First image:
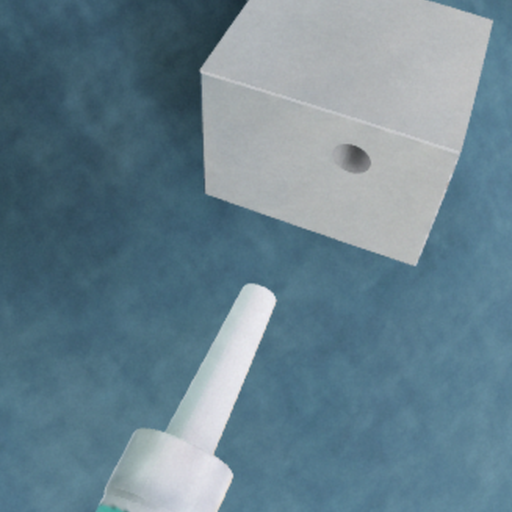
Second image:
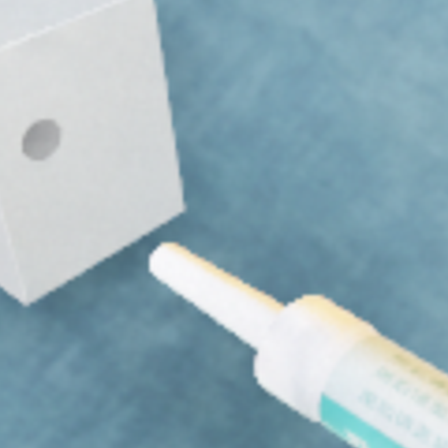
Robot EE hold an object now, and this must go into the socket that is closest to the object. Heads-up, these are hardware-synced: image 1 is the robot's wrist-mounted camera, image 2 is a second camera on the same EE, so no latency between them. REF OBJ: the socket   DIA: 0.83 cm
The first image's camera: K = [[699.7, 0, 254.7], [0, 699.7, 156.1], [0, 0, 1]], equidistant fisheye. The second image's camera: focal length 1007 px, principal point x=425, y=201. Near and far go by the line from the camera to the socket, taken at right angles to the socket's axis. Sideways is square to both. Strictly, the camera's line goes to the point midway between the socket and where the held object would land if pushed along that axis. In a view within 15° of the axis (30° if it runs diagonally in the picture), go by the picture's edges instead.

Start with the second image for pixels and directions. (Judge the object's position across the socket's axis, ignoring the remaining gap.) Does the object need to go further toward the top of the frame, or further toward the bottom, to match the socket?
Further toward the top
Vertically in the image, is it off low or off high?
Low
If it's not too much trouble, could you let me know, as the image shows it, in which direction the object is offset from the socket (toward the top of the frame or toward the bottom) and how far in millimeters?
Toward the bottom of the frame, 6.6 mm
